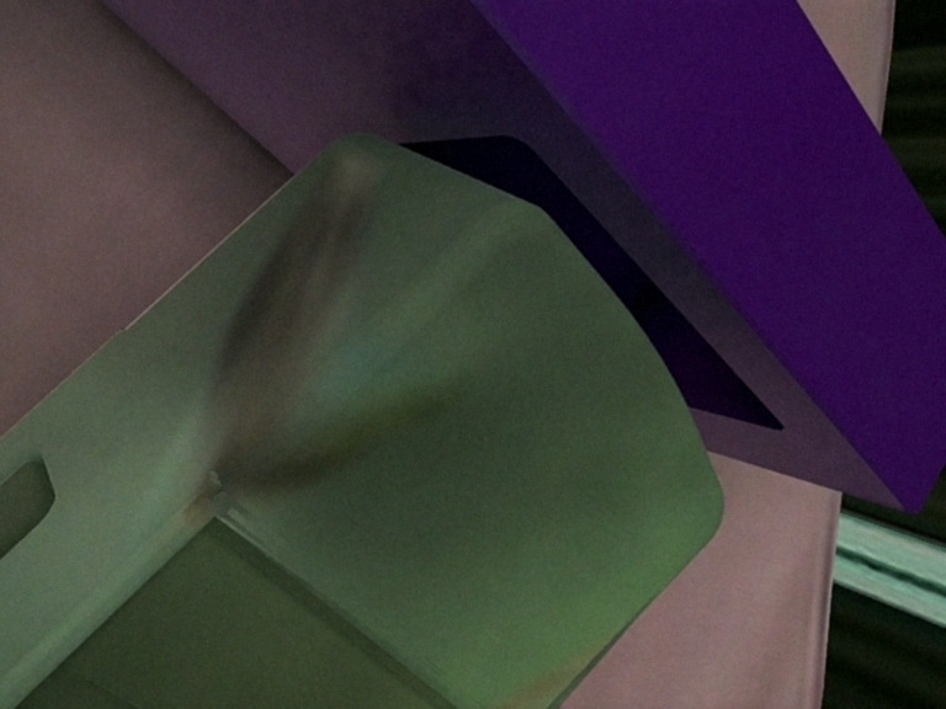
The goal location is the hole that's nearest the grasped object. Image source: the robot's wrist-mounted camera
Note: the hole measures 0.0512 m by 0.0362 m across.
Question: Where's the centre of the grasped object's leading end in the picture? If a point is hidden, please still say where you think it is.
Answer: [566, 303]
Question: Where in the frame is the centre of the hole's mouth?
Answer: [564, 288]
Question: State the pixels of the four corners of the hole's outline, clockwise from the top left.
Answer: [345, 147], [519, 134], [791, 434], [592, 381]
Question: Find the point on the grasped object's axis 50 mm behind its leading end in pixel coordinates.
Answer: [214, 648]
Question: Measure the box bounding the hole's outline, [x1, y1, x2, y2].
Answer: [345, 134, 791, 434]
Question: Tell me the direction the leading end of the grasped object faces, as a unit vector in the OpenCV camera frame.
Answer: [0.71, -0.69, 0.13]
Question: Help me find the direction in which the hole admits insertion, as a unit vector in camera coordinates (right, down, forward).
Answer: [0.54, -0.81, 0.21]
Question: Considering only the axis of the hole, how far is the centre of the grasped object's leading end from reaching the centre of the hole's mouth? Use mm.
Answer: 5.0 mm
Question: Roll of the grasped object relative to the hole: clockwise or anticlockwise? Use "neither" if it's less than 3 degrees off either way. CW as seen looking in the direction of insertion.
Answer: clockwise
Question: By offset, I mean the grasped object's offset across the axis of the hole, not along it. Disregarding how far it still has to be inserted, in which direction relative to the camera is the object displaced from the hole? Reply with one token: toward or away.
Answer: toward
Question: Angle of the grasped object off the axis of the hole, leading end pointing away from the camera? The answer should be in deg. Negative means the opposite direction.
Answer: -3.8
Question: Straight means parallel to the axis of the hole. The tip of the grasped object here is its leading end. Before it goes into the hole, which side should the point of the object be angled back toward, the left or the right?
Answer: It should be angled back toward the left.
